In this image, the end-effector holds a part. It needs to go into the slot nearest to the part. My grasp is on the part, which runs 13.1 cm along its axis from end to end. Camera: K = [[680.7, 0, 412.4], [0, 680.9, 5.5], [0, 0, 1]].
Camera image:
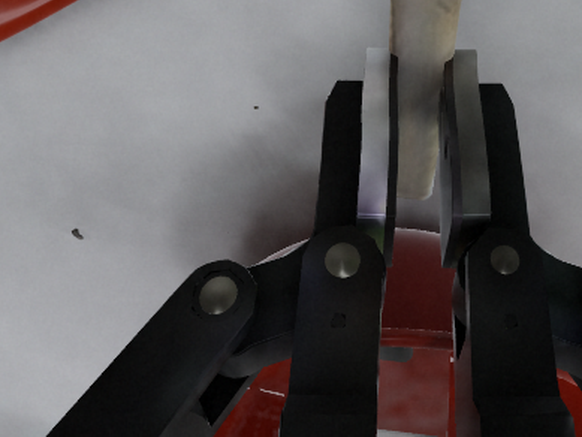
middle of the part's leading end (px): [406, 190]
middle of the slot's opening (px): [390, 349]
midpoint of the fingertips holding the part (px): [417, 69]
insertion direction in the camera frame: [-0.07, 0.79, 0.61]
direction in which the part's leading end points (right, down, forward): [-0.05, 0.64, 0.77]
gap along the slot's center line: 68.5 mm
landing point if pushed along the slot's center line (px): [393, 321]

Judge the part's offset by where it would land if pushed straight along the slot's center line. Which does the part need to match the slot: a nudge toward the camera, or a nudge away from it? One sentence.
It needs a nudge toward the camera.

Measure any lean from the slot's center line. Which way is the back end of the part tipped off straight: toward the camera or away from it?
The back end is tipped toward the camera.
